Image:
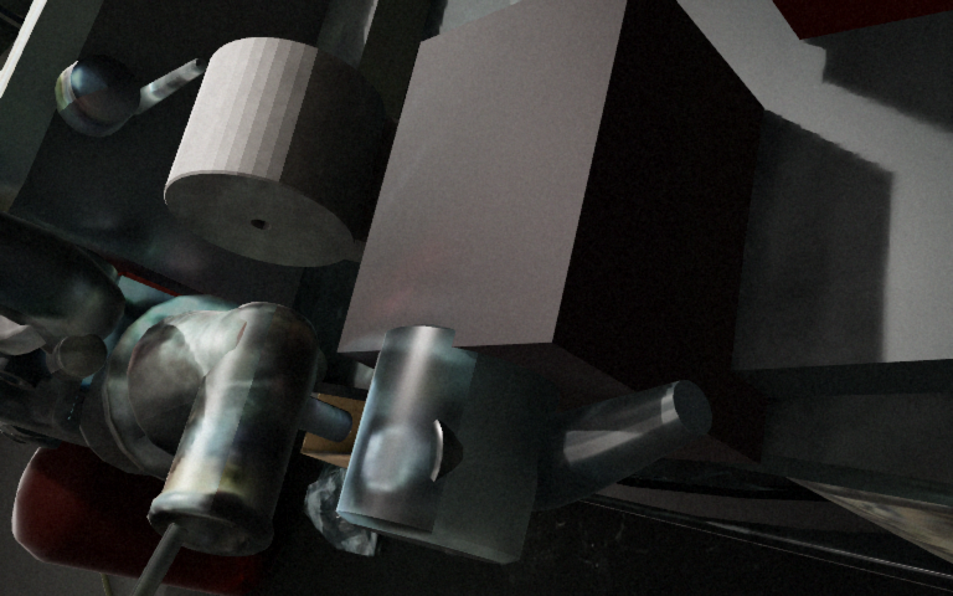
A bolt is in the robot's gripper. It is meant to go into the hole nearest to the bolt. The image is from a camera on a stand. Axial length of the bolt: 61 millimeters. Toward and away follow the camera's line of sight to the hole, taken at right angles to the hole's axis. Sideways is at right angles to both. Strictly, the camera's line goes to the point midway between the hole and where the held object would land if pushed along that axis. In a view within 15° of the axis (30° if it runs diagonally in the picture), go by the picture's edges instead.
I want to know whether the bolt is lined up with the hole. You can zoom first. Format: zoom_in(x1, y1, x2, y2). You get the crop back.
zoom_in(20, 16, 600, 596)
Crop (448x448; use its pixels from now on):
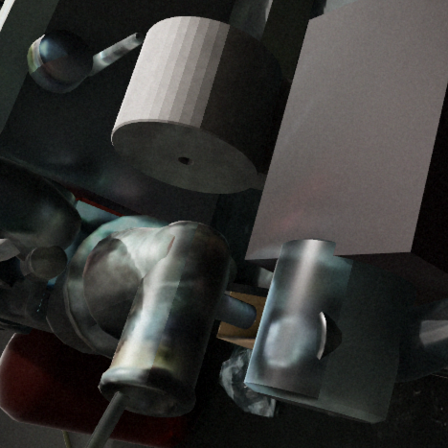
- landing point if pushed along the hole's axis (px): (191,162)
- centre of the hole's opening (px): (186,161)
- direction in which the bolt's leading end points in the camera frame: [0.39, -0.84, 0.38]
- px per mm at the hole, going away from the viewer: 1.3
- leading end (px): (124,393)
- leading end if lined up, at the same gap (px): (117,392)

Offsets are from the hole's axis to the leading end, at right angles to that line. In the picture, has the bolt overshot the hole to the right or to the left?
It has overshot to the right.
